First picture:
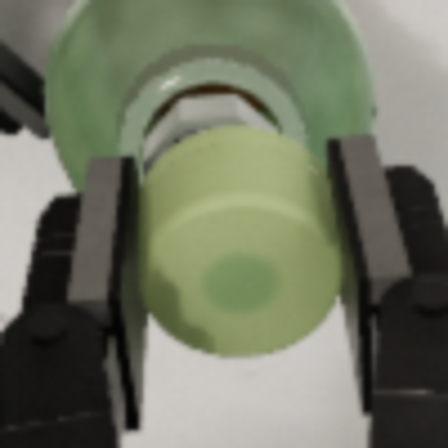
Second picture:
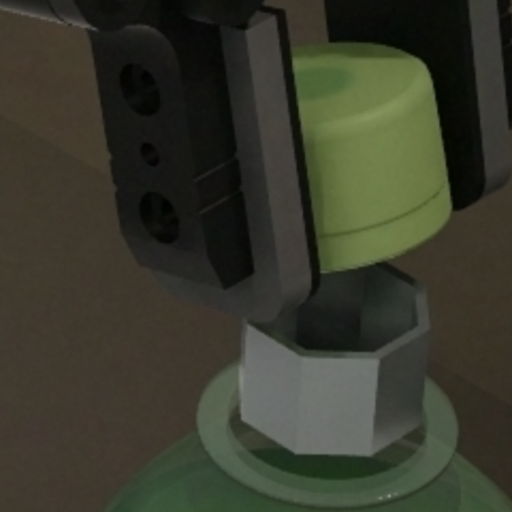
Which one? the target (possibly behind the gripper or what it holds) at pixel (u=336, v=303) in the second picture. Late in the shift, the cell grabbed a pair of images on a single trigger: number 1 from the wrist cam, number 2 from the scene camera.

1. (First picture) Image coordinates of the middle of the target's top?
x=214, y=185
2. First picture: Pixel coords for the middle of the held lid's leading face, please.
x=235, y=209
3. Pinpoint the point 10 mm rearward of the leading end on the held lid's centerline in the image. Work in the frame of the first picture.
x=238, y=249
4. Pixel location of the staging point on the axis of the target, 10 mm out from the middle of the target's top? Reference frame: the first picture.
x=215, y=205
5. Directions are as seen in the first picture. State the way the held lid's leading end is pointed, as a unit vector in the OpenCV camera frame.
[0.01, -0.53, 0.85]
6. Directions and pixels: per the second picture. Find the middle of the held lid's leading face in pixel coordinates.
x=330, y=222
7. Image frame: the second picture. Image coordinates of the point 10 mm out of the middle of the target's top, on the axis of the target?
x=342, y=237
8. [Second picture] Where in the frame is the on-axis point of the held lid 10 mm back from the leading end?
x=319, y=145
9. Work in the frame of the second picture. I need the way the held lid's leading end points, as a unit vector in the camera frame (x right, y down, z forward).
[0.17, 0.91, 0.38]
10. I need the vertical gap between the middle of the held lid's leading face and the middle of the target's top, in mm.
13.8
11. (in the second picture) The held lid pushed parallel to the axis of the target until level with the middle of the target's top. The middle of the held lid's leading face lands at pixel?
x=323, y=315
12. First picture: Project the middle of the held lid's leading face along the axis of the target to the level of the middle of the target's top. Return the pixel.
x=232, y=181
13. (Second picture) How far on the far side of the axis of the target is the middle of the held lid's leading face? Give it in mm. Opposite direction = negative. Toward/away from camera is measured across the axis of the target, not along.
-2.6
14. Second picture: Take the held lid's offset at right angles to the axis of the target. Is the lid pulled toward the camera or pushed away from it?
pulled
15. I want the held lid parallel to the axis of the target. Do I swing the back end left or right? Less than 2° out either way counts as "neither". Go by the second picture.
Right
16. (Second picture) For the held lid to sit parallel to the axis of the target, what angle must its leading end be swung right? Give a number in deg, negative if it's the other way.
-12
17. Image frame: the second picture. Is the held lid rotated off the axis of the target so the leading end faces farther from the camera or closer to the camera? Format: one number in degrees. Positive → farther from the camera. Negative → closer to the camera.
-11
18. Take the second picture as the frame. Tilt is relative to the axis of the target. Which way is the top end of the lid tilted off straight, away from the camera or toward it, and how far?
Away from the camera, 11 degrees
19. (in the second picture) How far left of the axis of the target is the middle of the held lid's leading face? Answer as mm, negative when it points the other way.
1.5
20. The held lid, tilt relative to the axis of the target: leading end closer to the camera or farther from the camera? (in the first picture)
Closer
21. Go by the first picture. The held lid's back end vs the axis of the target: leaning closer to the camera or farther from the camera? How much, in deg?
16° farther
